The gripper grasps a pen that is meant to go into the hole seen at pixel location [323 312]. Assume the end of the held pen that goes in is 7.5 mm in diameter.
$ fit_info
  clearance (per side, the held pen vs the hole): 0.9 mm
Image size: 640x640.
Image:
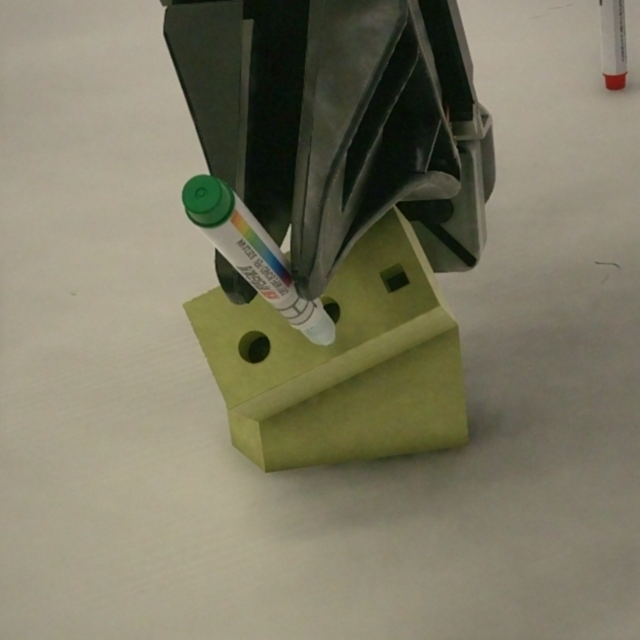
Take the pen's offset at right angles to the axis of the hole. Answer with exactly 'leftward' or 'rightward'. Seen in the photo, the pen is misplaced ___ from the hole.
rightward
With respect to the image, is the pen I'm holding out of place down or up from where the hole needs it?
down
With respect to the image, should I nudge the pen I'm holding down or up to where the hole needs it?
up
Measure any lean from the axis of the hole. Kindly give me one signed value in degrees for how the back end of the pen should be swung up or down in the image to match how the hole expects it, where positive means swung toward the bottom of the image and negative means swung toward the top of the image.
+6°
